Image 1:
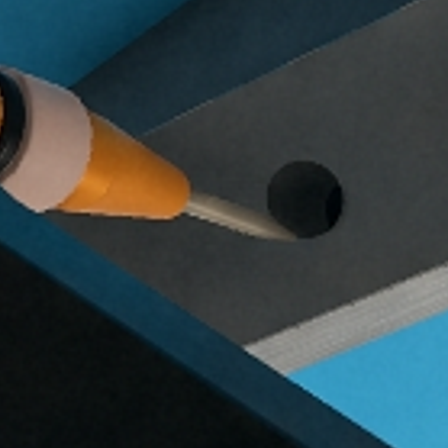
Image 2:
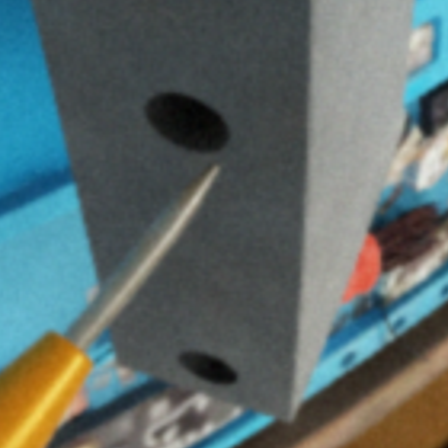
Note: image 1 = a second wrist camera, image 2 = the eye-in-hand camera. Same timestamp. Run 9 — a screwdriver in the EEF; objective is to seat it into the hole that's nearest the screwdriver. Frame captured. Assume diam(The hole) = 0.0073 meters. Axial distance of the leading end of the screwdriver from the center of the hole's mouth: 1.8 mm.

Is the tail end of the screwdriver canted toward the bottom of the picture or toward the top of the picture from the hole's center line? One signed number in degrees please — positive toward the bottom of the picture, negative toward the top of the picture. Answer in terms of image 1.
-6

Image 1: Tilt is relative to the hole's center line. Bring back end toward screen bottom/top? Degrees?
Toward screen bottom, 6°

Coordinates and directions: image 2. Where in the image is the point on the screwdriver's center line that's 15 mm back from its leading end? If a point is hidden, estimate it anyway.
[97, 315]

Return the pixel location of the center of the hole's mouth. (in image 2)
[186, 123]

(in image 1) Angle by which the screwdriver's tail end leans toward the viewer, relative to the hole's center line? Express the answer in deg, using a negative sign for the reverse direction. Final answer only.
-19

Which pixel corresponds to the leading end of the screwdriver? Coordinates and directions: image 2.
[215, 165]

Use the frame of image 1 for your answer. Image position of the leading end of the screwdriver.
[293, 237]

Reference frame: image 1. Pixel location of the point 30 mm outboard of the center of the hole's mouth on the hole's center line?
[192, 174]

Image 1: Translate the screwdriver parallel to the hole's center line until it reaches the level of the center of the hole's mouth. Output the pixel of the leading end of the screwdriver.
[298, 238]

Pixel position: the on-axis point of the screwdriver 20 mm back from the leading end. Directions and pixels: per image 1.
[156, 188]

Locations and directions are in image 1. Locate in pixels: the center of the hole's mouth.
[304, 199]

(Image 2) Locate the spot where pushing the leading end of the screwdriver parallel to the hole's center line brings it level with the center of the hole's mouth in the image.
[223, 148]

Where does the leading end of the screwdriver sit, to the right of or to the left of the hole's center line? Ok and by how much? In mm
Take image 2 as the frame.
right, 3.5 mm

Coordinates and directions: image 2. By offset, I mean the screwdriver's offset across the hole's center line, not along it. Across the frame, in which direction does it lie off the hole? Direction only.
right
